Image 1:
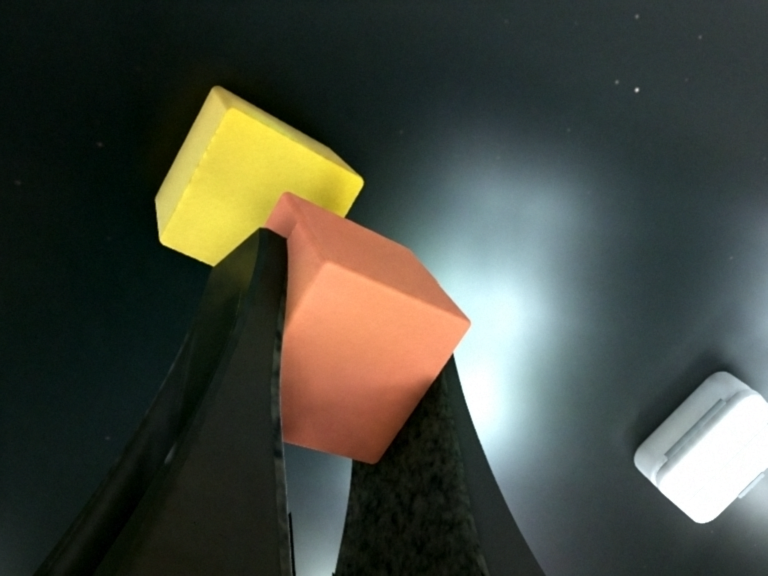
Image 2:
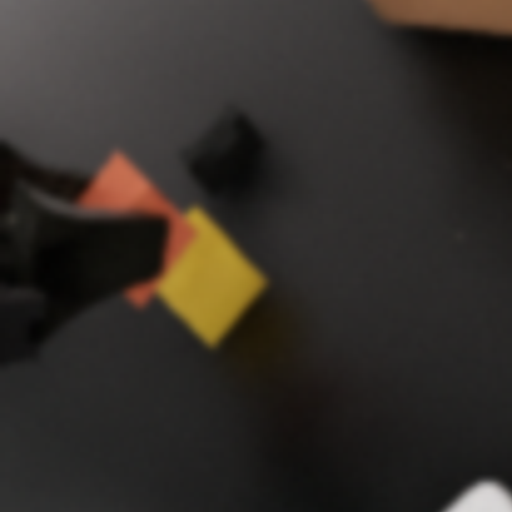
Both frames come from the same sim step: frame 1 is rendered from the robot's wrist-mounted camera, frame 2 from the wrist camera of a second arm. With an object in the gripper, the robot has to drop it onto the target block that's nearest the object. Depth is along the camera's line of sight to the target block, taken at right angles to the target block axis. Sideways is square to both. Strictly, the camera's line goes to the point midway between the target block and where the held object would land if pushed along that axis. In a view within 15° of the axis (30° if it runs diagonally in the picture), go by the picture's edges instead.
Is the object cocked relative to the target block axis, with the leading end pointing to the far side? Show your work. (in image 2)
If it were straight, the object would be seen about 59° from end-on
It's seen about 55° from end-on
Its tail end leans 59 - 55 = 4° to the near side, so its leading end points to the far side
Answer: yes
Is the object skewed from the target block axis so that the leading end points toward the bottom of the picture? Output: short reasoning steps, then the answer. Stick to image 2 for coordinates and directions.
Leading end at (153, 252)
30 mm back along its center line: (108, 210)
If it were straight, that would be at (109, 204)
The difference has a component of 4.7 px toward the bottom of the picture
At about 2.77 px/mm, that's 4.7 / 2.77 = 1.7 mm
Its tail end leans asin(1.7 / 30) = 3° that way, so its leading end points toward the top of the picture
Answer: no
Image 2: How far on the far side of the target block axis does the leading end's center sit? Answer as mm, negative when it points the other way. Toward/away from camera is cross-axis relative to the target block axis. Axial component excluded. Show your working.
Image 2: leading end at (153, 252), target block at (181, 253)
Image 1: leading end at (310, 288), target block at (265, 210)
Let g be the gap along the axis, d the offset away from image 2's camera, and s the offset downward in image 2
s ≈ 7.6 mm
In image 2 it looks 8.6 mm out along the axis: 0.85 g + 0.53 d = 8.6
In image 1 it looks 19.1 mm out along the axis: 0.34 g - 0.77 d + 0.53 s = 19.1
Solving: g = 17.5 mm, d = -11.8 mm
Answer: -11.8
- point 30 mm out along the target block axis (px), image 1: (291, 257)
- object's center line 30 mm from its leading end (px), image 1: (354, 367)
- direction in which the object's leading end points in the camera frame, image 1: [-0.35, -0.47, 0.81]
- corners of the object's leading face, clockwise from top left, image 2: (166, 199), (199, 233), (142, 308), (110, 272)
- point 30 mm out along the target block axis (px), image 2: (138, 206)
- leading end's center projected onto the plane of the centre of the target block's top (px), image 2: (179, 279)
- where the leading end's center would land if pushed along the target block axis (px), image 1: (294, 259)
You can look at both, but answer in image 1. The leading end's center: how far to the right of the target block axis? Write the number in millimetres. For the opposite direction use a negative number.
0.4
